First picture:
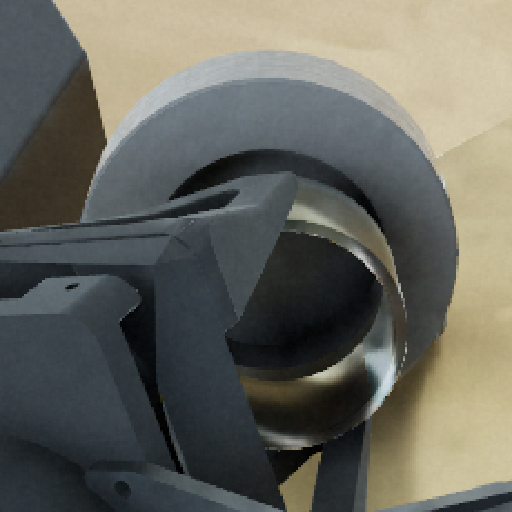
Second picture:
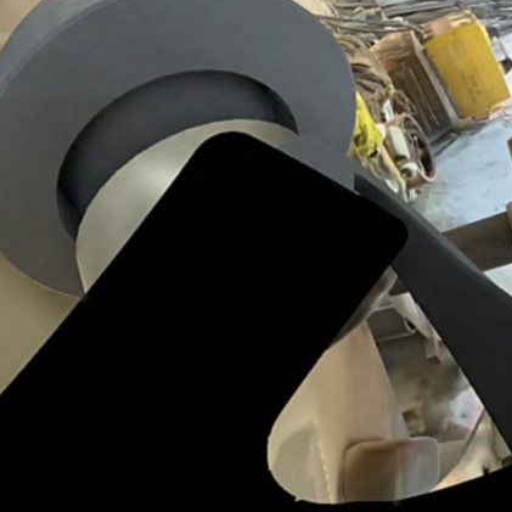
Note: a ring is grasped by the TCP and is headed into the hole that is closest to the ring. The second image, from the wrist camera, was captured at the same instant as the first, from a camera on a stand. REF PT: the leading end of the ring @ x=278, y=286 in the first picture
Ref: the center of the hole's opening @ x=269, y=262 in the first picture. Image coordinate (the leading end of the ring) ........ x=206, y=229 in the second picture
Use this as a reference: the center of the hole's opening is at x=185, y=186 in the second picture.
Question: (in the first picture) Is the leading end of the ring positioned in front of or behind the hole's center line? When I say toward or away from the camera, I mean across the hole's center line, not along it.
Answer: Behind

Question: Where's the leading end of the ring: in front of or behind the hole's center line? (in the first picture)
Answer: Behind

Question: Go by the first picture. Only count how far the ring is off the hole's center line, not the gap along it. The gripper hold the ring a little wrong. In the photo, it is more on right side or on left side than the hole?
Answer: Right side

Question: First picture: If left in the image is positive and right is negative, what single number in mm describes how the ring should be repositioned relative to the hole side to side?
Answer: +2.2 mm

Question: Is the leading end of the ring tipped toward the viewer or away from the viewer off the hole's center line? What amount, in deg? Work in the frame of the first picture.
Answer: Away, 1 deg

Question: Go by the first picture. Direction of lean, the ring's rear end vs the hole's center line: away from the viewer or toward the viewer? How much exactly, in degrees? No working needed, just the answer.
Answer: Toward, 1 deg

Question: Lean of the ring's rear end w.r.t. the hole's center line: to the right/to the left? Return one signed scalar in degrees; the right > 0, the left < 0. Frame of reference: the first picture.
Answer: 1
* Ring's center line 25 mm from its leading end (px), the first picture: x=281, y=329
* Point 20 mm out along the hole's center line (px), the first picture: x=268, y=296
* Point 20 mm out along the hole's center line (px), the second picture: x=217, y=253
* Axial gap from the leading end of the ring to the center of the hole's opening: 0.0117 m
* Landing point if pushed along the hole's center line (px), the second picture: x=188, y=193
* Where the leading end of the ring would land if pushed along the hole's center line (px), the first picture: x=278, y=267

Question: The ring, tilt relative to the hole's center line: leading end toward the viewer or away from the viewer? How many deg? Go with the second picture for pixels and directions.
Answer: Toward, 1 deg

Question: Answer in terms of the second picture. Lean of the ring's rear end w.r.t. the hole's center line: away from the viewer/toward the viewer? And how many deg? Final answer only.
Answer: Away, 1 deg
